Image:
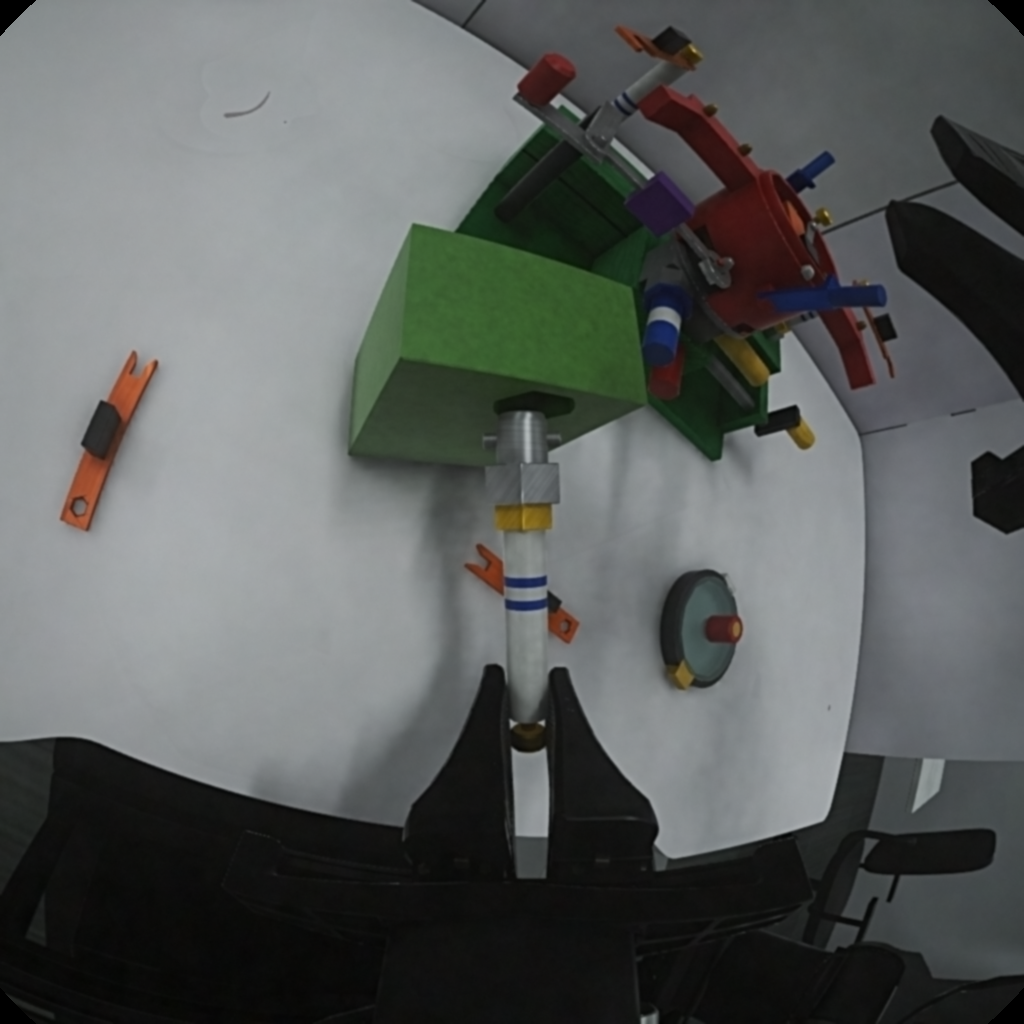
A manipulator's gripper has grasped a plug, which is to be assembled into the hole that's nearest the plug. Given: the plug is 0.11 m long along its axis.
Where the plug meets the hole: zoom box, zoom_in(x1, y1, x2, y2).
zoom_in(330, 340, 720, 730)
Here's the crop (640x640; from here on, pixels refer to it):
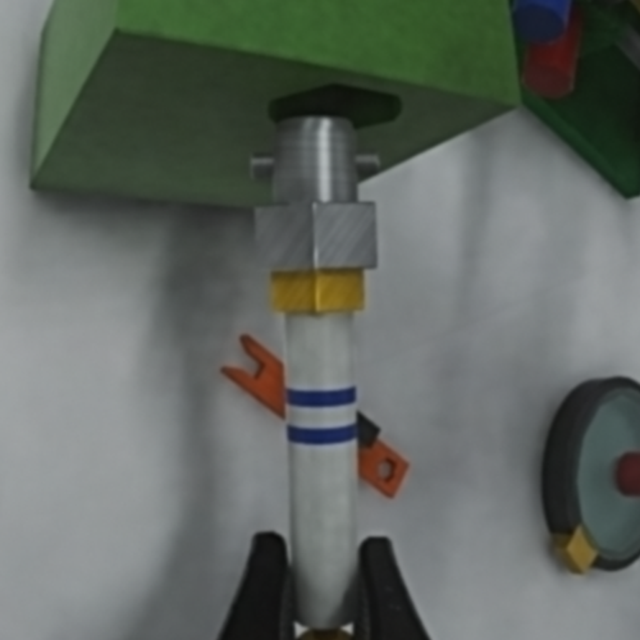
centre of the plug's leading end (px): (313, 122)
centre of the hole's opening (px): (334, 110)
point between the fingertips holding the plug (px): (324, 578)
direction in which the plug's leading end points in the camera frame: [-0.03, -1.00, -0.02]
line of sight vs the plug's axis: 80°
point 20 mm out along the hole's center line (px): (338, 210)
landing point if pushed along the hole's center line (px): (313, 108)
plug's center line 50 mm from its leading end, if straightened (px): (321, 388)
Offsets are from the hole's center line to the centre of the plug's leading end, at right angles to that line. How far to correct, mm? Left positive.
-4.1 mm
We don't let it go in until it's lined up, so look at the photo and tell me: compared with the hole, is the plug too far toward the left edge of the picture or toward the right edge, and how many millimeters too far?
Toward the left edge, 4.1 mm
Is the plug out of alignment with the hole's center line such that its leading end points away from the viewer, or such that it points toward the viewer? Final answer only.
toward
